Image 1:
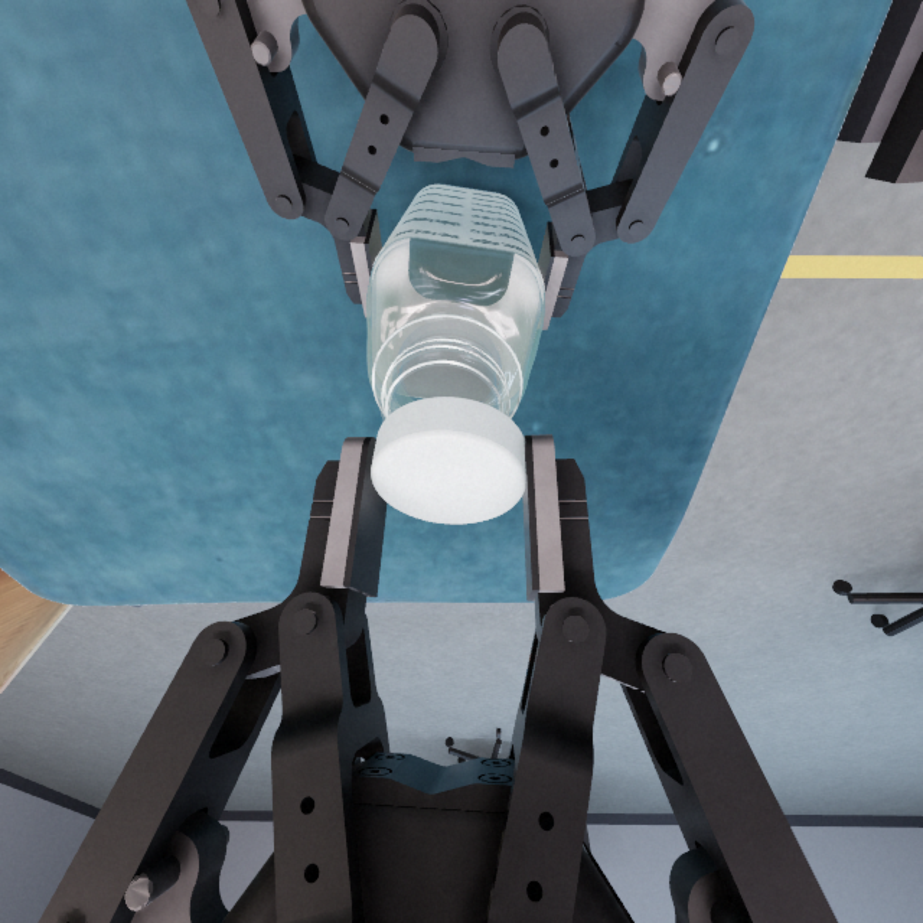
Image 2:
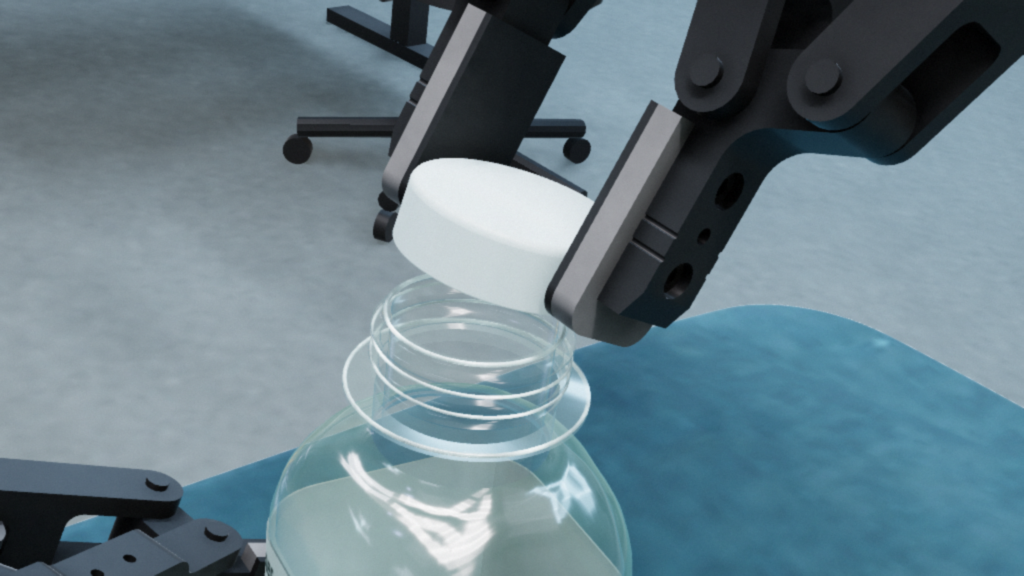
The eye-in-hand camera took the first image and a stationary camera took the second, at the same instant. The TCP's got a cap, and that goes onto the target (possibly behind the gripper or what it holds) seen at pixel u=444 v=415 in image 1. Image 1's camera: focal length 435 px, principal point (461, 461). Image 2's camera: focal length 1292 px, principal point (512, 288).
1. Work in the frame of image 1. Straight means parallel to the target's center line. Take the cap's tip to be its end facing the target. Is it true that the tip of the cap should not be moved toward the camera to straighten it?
Yes
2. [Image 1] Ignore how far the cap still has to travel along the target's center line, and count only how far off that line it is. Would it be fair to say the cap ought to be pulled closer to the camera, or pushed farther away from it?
pulled
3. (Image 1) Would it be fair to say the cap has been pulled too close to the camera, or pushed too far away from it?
pushed
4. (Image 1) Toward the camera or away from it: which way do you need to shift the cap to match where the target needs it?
Toward
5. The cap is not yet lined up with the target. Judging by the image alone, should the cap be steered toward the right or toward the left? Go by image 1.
Toward the left
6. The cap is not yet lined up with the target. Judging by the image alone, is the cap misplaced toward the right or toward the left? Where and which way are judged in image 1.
Toward the right
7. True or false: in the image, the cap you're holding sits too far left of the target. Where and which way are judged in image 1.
False
